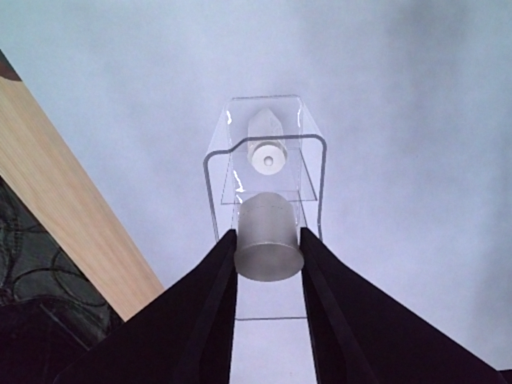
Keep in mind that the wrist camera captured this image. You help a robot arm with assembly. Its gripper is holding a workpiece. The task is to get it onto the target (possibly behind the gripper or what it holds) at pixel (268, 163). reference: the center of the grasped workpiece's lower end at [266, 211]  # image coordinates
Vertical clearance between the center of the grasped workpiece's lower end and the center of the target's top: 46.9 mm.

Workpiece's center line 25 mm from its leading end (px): [268, 261]
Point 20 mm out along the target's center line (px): [269, 180]
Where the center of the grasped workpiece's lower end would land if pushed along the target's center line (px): [264, 163]

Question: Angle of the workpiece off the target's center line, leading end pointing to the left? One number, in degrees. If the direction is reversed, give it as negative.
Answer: -0.9

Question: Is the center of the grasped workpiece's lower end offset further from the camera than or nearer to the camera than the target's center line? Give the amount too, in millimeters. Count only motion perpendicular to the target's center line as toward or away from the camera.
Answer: Further, 0.1 mm

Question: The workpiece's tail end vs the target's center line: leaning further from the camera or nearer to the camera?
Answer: Further

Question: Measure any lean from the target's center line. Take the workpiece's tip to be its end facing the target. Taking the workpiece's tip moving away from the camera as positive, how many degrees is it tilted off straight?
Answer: -12.4°

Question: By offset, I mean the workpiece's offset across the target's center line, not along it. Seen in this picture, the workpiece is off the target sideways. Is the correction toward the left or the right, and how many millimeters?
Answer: Toward the right, 2.5 mm

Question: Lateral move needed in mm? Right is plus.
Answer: 2.5 mm
